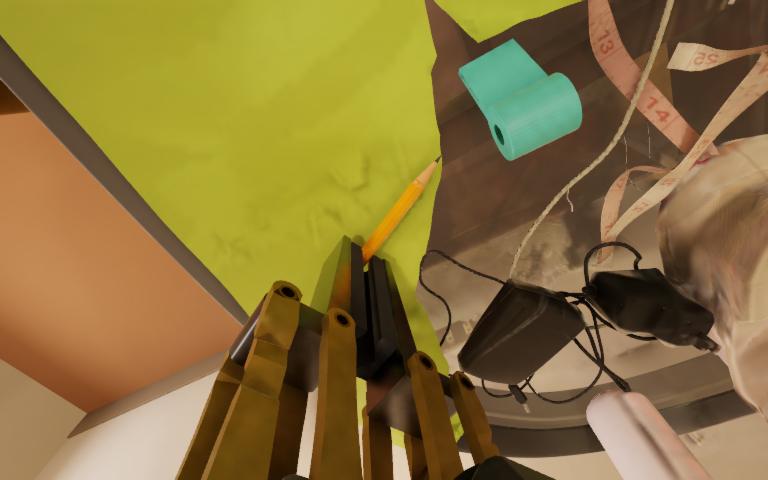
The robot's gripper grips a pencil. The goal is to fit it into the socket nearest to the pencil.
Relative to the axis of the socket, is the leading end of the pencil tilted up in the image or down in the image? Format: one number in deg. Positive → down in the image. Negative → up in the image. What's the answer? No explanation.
-27

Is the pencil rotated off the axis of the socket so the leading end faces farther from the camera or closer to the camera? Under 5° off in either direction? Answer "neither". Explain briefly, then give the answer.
If it were straight, the pencil would be seen about 86° from end-on
It's seen about 88° from end-on
Its back end leans 88 - 86 = 2° farther from the camera, so its leading end points closer to the camera
=> neither

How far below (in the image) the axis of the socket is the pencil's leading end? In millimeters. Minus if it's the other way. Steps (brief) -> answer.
Leading end at (441, 155), socket at (499, 134)
Gap along the axis ≈ 27.1 mm
Pushed straight in, it lands at (494, 128)
Its miss has a component of 7.9 px up in the image
Scale that way ≈ 2.19 px/mm
Offset = 7.9 / 2.19 = 3.6 mm
=> -3.6

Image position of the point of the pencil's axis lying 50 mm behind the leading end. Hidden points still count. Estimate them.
(380, 234)

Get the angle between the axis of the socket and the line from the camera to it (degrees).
77°

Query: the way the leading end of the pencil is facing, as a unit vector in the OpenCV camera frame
[0.59, -0.76, -0.28]

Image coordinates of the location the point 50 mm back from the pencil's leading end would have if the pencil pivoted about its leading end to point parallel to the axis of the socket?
(351, 200)

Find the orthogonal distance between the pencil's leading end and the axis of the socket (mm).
4.6 mm
